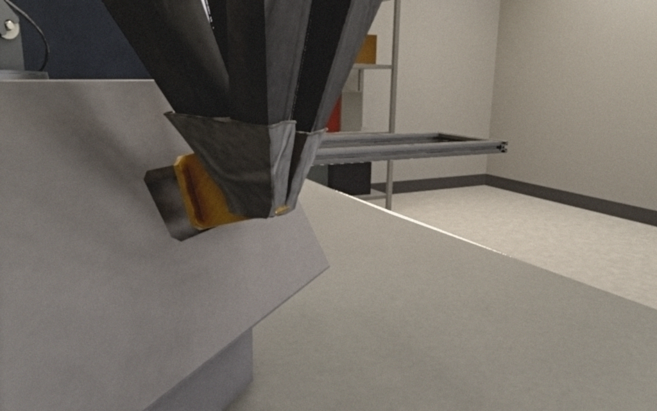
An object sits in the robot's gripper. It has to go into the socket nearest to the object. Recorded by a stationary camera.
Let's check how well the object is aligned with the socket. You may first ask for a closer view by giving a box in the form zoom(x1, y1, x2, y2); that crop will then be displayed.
zoom(90, 120, 320, 350)
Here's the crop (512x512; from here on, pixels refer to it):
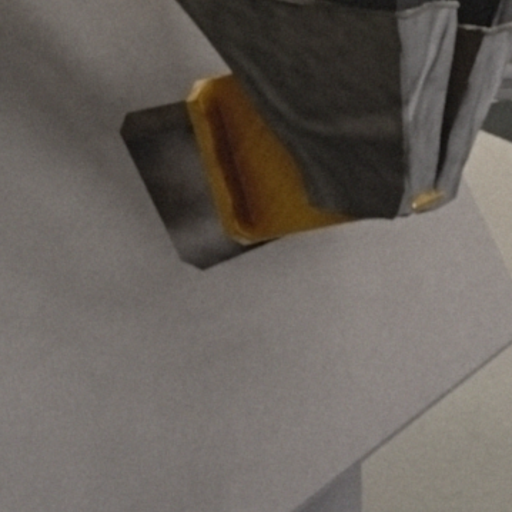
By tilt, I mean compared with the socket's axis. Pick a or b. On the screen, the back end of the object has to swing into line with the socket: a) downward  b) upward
b
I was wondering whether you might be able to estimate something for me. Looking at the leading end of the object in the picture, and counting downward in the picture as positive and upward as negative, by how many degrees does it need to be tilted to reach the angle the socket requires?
+12°
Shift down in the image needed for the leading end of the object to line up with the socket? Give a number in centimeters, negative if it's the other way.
0.0
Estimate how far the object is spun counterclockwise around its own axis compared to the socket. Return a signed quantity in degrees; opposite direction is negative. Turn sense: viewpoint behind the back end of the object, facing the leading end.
0
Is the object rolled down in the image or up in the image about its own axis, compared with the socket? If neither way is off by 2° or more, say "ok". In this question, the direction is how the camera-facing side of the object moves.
ok
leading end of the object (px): [297, 139]
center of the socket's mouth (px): [246, 166]
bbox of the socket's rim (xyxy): [111, 76, 355, 276]
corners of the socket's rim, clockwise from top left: [111, 115], [293, 76], [355, 206], [188, 276]
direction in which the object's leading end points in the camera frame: [-0.87, 0.17, 0.47]
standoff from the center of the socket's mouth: 0.8 cm
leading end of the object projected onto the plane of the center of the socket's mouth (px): [247, 167]
